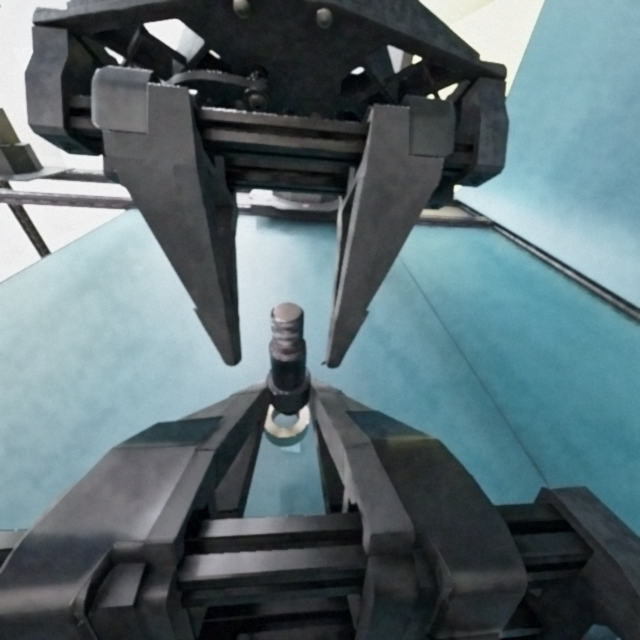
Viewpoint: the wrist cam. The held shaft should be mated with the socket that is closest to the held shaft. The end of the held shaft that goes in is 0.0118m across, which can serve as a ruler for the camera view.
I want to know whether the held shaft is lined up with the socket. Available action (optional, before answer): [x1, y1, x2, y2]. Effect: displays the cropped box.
[240, 340, 370, 470]
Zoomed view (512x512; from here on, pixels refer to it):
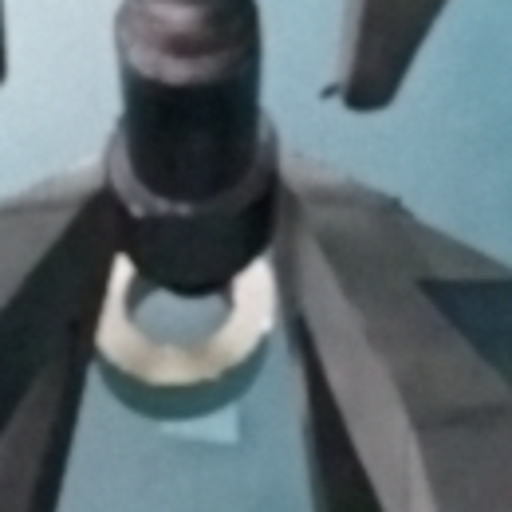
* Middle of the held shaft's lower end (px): (194, 261)
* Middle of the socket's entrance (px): (180, 294)
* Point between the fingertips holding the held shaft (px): (196, 190)
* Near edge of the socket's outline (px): (181, 348)
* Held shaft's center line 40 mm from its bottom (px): (189, 73)
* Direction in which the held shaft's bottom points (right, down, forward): [-0.07, 0.72, 0.69]
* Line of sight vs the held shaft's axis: 28 deg
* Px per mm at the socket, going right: 7.4
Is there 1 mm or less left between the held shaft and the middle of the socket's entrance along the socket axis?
No
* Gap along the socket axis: 7.5 mm
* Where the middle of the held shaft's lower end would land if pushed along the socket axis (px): (194, 293)
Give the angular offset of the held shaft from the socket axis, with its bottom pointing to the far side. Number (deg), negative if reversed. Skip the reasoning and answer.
5
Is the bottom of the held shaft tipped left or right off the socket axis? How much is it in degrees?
Right, 1 deg
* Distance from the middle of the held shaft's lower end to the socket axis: 1.8 mm
